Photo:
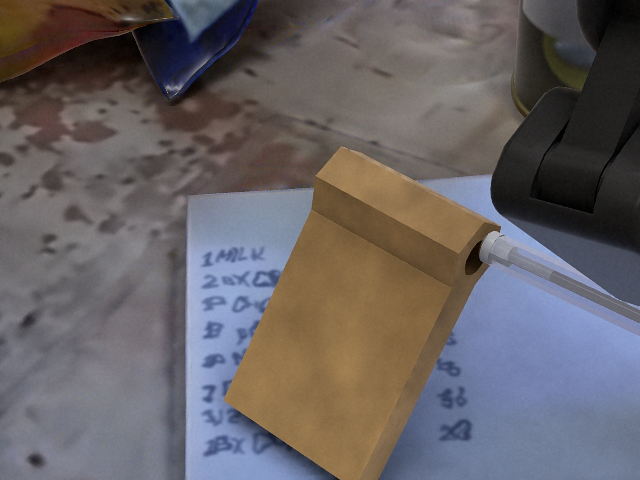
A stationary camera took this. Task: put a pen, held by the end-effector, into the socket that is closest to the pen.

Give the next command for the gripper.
Swing the pen's tail end 2.8° down in the image, pivoting on its leading end. Shift the pen 3.6 mm down in the image. Then guide it straight in.
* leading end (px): (486, 245)
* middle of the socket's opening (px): (476, 257)
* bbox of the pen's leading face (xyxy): [476, 229, 495, 260]
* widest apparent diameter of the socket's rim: 41 px
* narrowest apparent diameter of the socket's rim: 16 px
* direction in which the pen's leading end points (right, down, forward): [-0.78, -0.39, 0.50]
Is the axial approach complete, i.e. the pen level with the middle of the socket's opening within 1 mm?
yes
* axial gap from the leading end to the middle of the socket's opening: 0.6 mm
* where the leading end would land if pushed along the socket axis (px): (484, 243)
